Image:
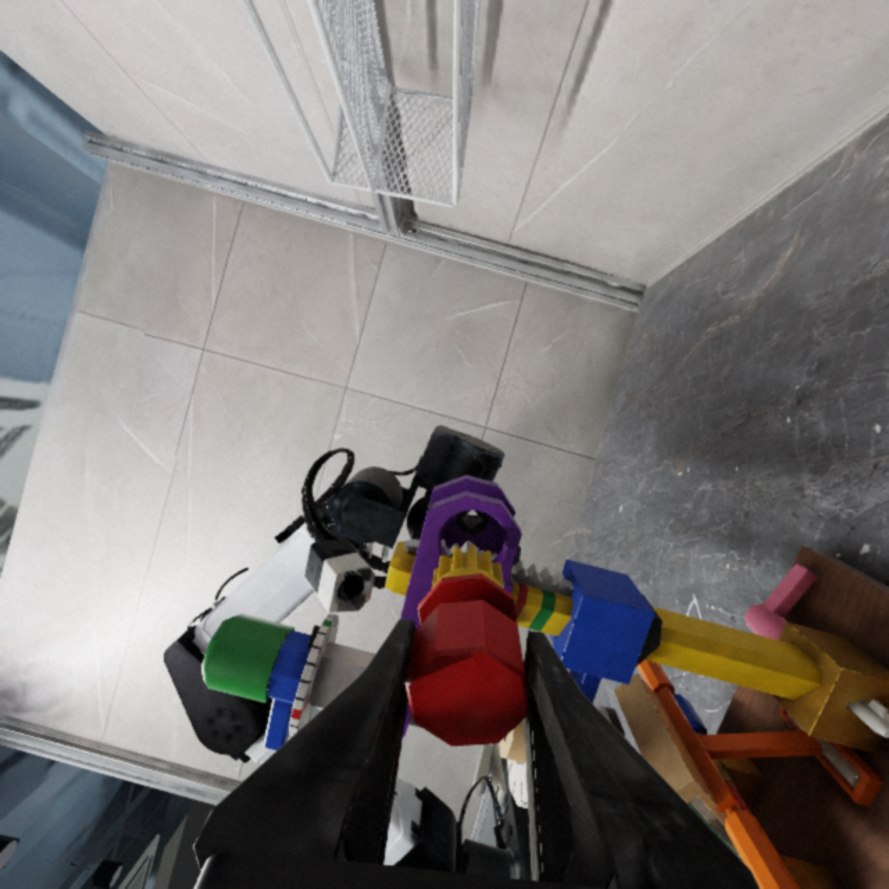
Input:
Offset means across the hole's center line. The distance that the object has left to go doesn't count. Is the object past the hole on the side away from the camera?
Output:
Yes
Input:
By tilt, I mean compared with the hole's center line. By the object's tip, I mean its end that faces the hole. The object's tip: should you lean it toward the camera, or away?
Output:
away
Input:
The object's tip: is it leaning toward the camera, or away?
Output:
toward
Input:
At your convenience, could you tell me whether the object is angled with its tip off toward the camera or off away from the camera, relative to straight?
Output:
Toward
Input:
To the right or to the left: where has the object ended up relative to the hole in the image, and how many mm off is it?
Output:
To the left, 1.8 mm
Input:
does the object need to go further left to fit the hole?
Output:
no
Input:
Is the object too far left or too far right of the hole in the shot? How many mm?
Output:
Left, 1.8 mm
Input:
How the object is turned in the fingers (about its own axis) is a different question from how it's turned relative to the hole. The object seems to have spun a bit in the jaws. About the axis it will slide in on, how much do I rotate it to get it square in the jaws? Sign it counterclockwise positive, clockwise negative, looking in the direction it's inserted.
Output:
34°
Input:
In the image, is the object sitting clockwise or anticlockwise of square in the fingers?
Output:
clockwise
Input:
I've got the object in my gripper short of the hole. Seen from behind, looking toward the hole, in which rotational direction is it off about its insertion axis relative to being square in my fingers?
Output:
Clockwise
